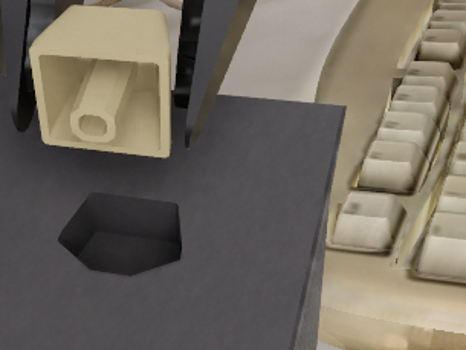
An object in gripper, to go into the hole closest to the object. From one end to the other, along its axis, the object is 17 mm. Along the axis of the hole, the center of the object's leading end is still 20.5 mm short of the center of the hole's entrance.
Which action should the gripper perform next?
Tilt the object's tail end 3° towards the camera, pivoting on its leading end. Move the object 0.6 mm right and 0.8 mm towards the camera. Then push it straight in.
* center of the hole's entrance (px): (122, 234)
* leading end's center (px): (109, 138)
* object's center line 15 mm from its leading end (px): (103, 49)
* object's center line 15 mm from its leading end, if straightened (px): (101, 54)
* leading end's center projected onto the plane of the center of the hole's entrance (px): (117, 230)
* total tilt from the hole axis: 3°
